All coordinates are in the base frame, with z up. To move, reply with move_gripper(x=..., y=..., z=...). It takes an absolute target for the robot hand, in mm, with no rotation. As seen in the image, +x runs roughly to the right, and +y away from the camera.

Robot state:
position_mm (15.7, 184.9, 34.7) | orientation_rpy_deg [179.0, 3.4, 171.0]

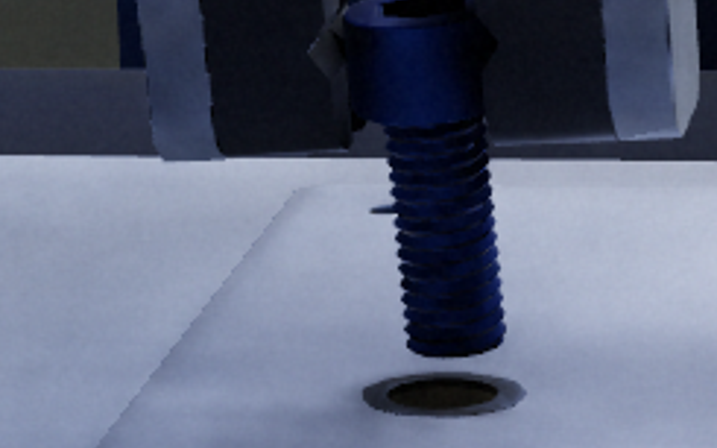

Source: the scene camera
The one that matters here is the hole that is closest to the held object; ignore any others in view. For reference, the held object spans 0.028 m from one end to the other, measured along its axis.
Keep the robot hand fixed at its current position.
move_gripper(x=15.7, y=184.9, z=34.7)
